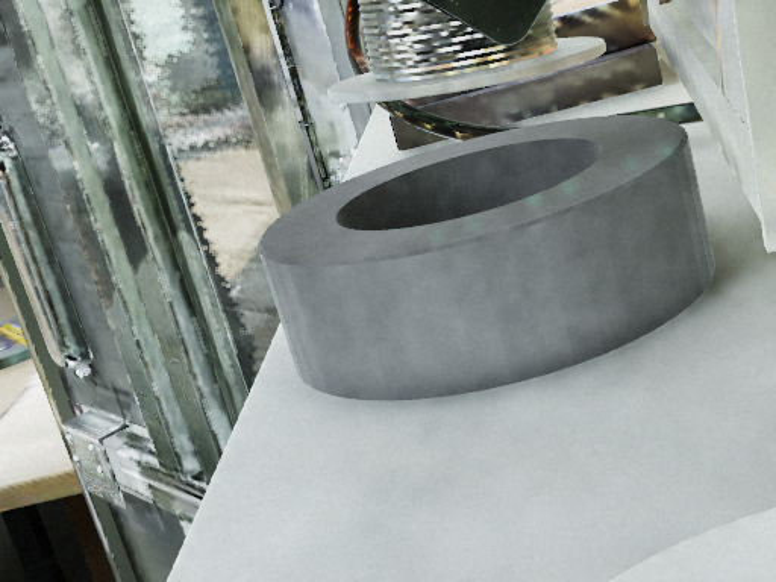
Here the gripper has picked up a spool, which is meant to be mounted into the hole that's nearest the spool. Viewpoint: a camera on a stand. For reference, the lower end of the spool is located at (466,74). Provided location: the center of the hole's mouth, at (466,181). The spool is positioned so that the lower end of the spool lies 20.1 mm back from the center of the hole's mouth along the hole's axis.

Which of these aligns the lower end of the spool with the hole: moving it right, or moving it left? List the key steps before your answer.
Lower end at (466,74), hole at (466,181)
Gap along the axis ≈ 20.1 mm
Pushed straight in, it lands at (493,178)
Its miss has a component of 26.2 px right
Scale that way ≈ 5.31 px/mm
Offset = 26.2 / 5.31 = 4.9 mm
Answer: left

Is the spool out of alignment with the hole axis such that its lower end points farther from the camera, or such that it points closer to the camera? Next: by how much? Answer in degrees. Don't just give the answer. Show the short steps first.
If it were straight, the spool would be seen about 82° from end-on
It's seen about 84° from end-on
Its top leans 84 - 82 = 2° farther from the camera, so its lower end points closer to the camera
Answer: 2° closer

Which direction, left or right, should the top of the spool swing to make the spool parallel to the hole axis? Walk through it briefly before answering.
Lower end at (466,74)
10 mm back along its center line: (457,19)
If it were straight, that would be at (452,20)
The difference has a component of 5.0 px right
At about 5.54 px/mm, that's 5.0 / 5.54 = 0.9 mm
Its top leans asin(0.9 / 10) = 5° that way, so its lower end points left
Answer: left

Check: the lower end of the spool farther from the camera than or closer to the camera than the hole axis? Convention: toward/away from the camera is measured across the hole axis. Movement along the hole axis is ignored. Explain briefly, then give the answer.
Lower end at (466,74), hole at (466,181)
Gap along the axis ≈ 20.1 mm
Pushed straight in, it lands at (493,178)
Its miss has a component of 3.2 px closer to the camera
Scale that way ≈ 1.16 px/mm
Offset = 3.2 / 1.16 = 2.8 mm
Answer: closer

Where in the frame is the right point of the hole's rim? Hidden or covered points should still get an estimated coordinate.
(600,146)

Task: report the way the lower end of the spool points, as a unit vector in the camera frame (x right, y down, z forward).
[0.18, 0.95, 0.25]
